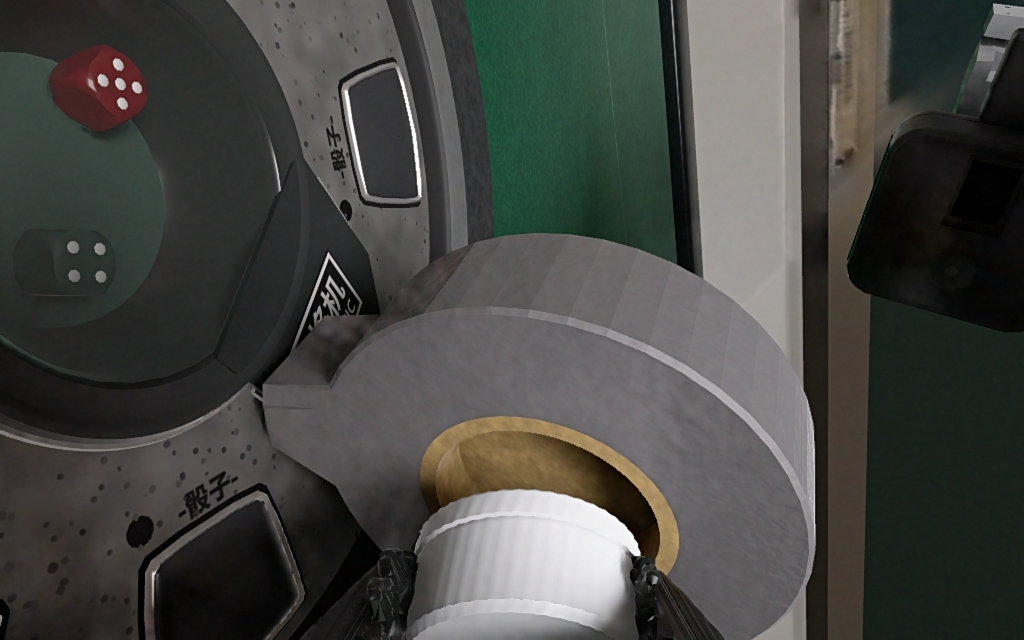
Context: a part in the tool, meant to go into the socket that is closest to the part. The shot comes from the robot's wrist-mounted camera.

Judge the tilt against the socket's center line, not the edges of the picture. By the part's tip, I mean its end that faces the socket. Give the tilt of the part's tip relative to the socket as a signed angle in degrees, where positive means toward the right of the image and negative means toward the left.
-15°
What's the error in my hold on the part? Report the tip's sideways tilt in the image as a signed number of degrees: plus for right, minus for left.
-15°
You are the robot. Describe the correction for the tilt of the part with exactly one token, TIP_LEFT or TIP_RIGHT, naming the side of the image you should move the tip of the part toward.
TIP_RIGHT
